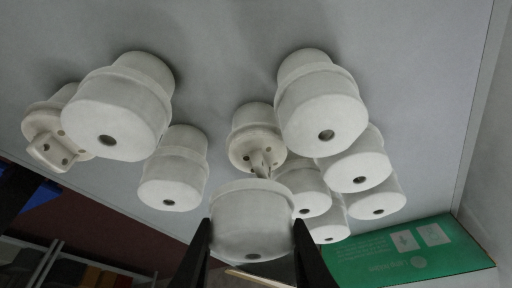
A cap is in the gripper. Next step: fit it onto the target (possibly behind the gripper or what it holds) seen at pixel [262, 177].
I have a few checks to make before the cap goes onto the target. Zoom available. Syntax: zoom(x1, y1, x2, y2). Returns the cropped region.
zoom(200, 130, 340, 270)
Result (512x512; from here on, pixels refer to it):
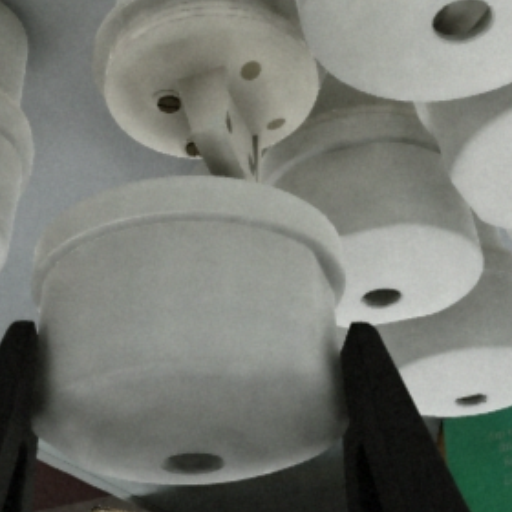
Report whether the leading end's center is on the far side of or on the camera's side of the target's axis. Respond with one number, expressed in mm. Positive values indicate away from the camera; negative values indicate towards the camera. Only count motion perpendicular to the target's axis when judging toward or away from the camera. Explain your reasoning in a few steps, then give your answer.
Leading end at (188, 262), target at (227, 174)
Gap along the axis ≈ 18.3 mm
Pushed straight on, it lands at (187, 172)
Its miss has a component of 3.5 px towards the camera
Scale that way ≈ 3.24 px/mm
Offset = 3.5 / 3.24 = 1.1 mm
=> -1.1
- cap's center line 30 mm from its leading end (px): (192, 455)
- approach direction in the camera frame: [-0.03, -0.71, 0.70]
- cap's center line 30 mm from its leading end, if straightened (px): (191, 454)
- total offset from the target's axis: 7.4 mm
